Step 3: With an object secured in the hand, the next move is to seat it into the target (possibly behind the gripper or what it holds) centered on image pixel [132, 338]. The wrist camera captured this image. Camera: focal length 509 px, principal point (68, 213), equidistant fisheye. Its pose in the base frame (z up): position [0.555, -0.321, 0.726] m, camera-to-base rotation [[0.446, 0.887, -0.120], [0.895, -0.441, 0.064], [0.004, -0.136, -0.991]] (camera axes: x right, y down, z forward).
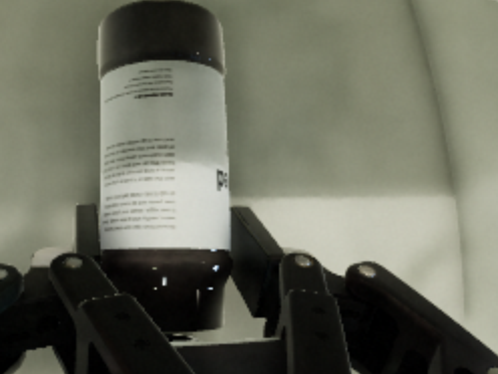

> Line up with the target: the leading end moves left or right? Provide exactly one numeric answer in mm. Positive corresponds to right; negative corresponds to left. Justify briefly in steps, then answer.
Leading end at (163, 325), target at (132, 338)
Gap along the axis ≈ 4.8 mm
Pushed straight in, it lands at (163, 339)
Its miss has a component of 31.4 px right
Scale that way ≈ 3.01 px/mm
Offset = 31.4 / 3.01 = 10.4 mm
Final answer: -10.4
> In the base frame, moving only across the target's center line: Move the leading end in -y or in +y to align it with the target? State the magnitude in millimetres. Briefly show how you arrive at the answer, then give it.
Move right ≈ -10.4 mm, along [0.45, 0.88, 0.16]
Move away from the camera ≈ 3.1 mm, along [0.07, 0.14, -0.99]
y: -10.4 × 0.88 + 3.1 × 0.14 = -8.7 mm
Final answer: 8.7 mm -y
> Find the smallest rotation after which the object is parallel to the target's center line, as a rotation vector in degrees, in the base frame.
[-1, -1, 1]
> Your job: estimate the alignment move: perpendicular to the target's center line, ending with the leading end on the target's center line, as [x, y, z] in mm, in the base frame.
[-4.4, -8.8, -4.7]
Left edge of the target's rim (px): (72, 338)
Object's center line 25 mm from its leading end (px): (165, 249)
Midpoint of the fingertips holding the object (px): (160, 227)
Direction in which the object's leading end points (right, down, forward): [-0.02, 0.99, -0.12]
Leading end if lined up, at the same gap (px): (132, 324)
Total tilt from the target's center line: 1°
